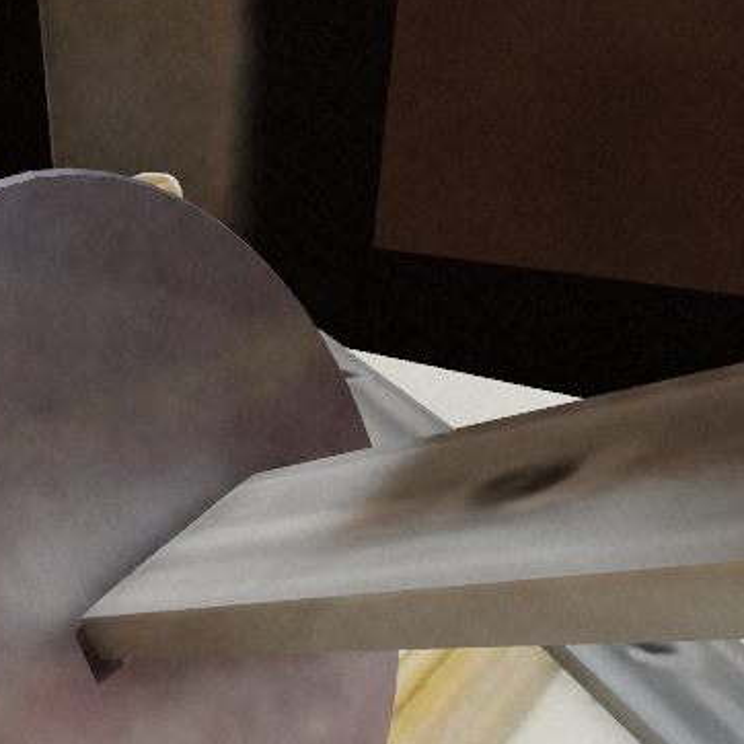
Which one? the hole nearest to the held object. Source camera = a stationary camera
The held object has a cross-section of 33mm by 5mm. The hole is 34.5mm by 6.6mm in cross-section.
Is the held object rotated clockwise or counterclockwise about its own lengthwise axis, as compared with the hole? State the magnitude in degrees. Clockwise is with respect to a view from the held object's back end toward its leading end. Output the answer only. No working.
3° counterclockwise
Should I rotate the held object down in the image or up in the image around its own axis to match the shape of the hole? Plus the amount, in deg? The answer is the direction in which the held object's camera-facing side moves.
3° up
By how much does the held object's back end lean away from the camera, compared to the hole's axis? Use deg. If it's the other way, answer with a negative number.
0
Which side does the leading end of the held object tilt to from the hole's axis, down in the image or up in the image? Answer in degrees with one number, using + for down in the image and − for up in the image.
0
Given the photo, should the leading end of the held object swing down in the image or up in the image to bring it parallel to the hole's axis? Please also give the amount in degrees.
0°
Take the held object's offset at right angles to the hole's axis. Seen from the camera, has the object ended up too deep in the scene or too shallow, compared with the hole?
Too shallow
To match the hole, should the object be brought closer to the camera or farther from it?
Farther
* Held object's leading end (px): (184, 556)
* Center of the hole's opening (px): (185, 579)
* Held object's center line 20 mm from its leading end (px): (341, 533)
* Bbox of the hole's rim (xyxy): [71, 490, 275, 686]
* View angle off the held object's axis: 47°
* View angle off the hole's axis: 47°
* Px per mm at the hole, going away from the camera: 6.1
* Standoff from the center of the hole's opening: 1.4 mm
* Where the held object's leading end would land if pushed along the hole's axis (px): (175, 558)
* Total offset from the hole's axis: 2.7 mm
